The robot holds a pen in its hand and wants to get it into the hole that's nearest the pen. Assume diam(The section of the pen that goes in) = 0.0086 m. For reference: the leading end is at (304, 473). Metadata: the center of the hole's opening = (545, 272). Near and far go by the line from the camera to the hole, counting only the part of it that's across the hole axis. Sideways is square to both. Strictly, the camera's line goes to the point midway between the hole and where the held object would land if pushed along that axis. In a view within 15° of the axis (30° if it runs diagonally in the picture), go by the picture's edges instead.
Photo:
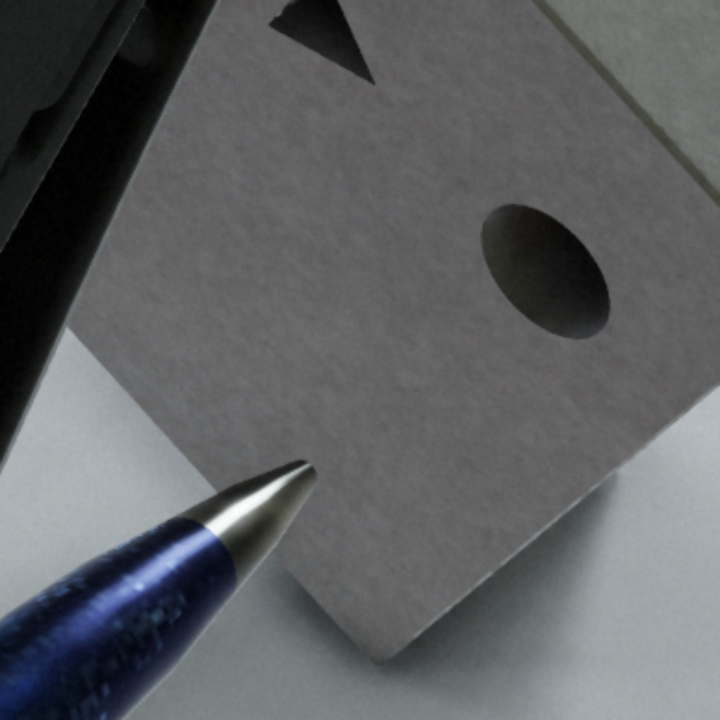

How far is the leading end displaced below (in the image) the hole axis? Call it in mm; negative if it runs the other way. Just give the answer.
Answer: -1
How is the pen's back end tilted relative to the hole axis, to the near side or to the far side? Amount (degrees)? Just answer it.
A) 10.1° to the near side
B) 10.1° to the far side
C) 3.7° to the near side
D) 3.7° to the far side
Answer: A
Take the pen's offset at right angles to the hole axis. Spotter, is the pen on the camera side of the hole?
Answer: Yes
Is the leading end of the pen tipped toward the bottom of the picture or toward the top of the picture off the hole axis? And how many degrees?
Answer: 2.3° down
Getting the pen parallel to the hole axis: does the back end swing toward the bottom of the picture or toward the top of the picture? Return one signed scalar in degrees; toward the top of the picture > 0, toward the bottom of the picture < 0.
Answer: -2.3
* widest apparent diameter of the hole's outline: 162 px
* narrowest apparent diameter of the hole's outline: 92 px
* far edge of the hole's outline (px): (511, 303)
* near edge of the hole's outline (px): (580, 240)
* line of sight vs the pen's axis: 47.5°
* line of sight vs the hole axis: 55.0°
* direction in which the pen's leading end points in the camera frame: [0.56, -0.45, 0.70]
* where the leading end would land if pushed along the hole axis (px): (578, 224)
